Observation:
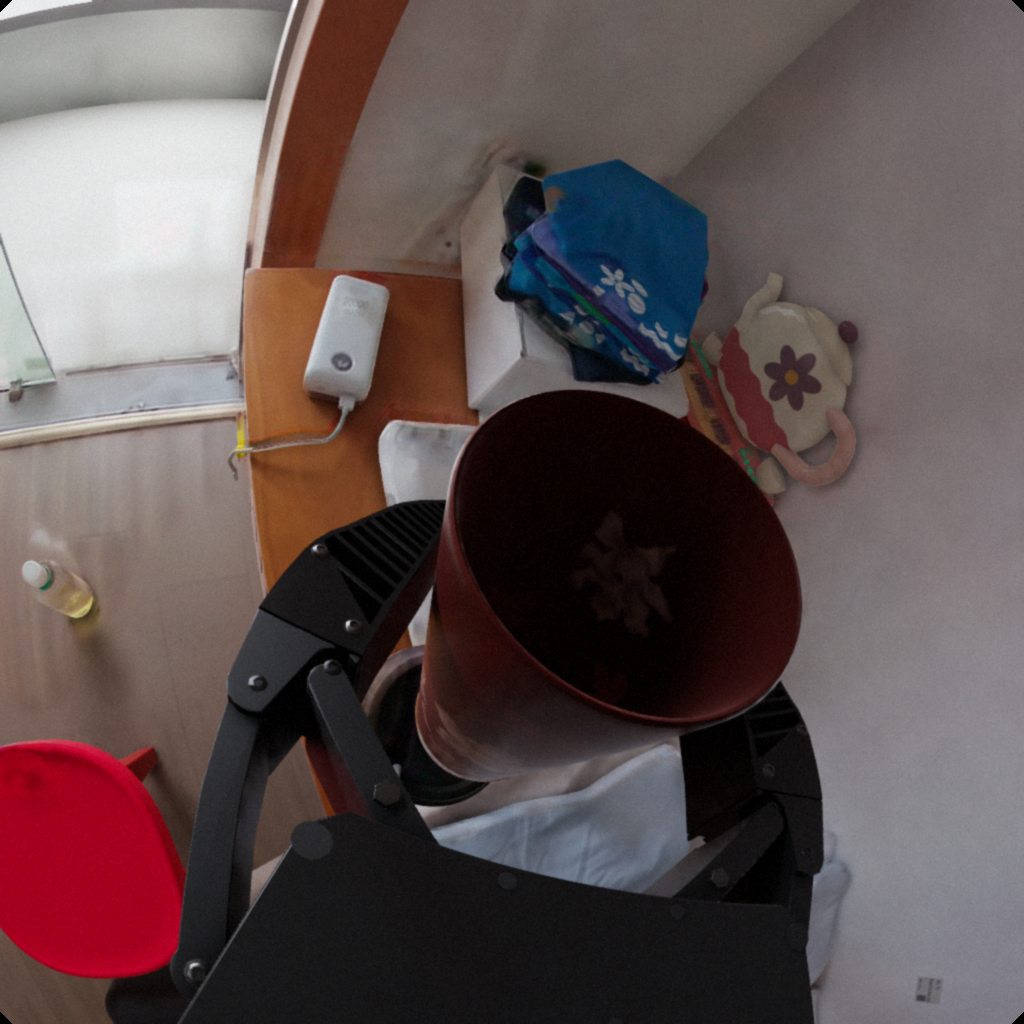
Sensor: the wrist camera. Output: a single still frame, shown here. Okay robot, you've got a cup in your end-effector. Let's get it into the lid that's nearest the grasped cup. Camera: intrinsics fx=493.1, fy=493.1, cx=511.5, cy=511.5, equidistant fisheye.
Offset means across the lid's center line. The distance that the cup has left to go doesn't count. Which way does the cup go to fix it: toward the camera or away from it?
Toward the camera, 11 mm.
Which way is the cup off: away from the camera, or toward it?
away
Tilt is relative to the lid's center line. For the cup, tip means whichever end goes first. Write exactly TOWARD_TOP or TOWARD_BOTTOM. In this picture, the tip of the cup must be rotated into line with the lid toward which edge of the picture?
TOWARD_TOP
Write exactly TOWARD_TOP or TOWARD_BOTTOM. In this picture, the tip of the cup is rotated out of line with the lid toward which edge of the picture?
TOWARD_BOTTOM
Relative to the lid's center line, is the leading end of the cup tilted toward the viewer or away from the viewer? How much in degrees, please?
away, 13.6°
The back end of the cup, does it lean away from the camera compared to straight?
No
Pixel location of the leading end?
(480, 719)
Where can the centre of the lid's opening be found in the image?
(442, 727)
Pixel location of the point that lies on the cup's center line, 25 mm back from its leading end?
(491, 707)
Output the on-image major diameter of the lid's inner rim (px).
130 px
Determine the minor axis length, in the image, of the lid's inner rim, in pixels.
124 px
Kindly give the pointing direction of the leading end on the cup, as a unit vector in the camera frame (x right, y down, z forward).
[-0.26, 0.59, 0.77]
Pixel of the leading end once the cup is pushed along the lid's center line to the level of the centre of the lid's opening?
(464, 717)
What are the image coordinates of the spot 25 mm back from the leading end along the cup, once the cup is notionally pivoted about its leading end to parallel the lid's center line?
(502, 721)
